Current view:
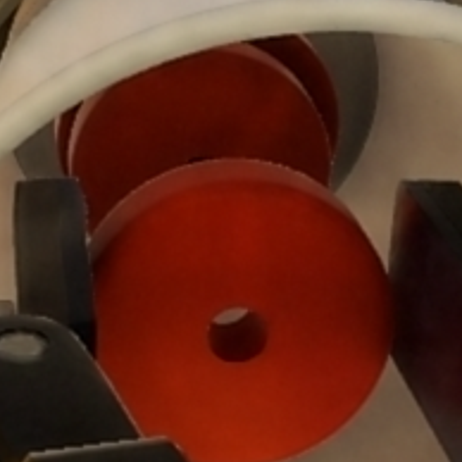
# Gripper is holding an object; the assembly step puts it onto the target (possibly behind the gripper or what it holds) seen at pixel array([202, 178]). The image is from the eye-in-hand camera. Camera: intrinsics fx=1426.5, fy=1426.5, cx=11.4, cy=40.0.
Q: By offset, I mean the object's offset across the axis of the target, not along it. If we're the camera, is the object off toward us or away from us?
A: away from us
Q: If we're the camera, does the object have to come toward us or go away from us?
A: toward us
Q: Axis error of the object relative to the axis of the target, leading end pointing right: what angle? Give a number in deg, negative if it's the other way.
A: -1
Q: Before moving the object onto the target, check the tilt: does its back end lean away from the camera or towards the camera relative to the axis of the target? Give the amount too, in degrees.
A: 1° towards
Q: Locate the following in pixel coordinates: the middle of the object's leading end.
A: [223, 296]
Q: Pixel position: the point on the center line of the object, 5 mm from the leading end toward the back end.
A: [230, 316]
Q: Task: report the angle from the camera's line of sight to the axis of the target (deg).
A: 25
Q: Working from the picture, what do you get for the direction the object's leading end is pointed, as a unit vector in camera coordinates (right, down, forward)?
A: [-0.02, -0.28, 0.96]
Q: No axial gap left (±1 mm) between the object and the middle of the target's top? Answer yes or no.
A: no
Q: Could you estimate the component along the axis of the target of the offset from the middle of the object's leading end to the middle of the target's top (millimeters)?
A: 29.9
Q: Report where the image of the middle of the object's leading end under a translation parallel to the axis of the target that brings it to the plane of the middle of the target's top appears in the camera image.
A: [192, 196]
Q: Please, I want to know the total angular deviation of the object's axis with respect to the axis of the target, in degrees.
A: 1
